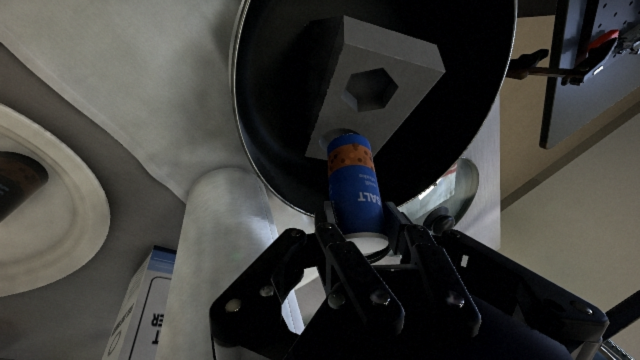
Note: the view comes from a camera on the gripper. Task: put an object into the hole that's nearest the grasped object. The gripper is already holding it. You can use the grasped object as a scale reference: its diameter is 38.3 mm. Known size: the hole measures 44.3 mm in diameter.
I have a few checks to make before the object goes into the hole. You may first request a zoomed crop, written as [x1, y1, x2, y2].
[240, 30, 460, 250]
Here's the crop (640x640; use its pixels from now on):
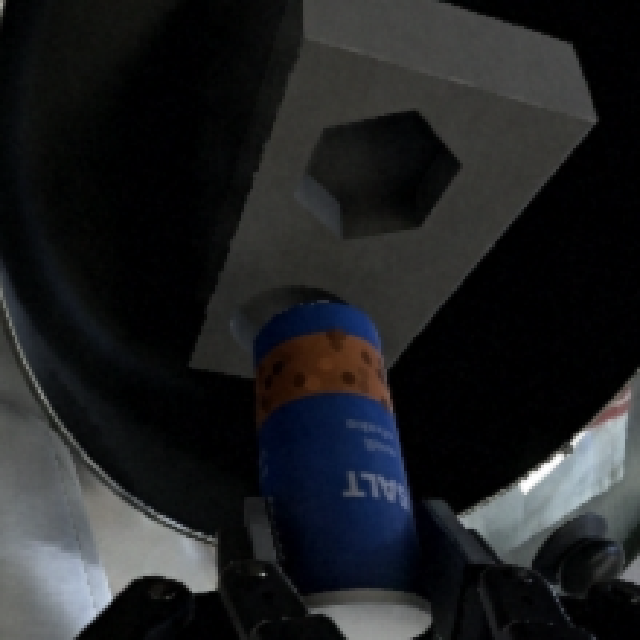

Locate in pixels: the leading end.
(314, 344)

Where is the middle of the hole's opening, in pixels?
(293, 328)

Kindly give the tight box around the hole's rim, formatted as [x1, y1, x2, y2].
[230, 286, 357, 364]

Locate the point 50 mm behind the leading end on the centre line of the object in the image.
(332, 485)

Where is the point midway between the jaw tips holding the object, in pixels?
(337, 531)

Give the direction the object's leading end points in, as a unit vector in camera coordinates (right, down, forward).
[-0.02, -0.83, 0.55]

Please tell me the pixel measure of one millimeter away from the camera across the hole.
1.8

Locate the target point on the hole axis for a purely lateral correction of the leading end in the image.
(293, 379)

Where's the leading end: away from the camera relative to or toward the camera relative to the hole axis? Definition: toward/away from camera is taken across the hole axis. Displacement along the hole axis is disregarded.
Toward

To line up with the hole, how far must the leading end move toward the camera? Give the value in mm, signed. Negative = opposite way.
-19.4

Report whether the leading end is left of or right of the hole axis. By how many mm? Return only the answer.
Right, 7.0 mm

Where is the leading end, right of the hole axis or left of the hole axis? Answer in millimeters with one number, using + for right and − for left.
7.0

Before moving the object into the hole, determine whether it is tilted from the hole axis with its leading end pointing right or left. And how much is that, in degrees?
Left, 4°

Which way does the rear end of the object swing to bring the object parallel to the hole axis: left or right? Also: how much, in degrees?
Left, 4°

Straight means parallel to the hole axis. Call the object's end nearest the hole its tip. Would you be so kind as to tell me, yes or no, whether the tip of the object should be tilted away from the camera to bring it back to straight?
No

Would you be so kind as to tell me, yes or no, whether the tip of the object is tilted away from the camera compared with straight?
Yes
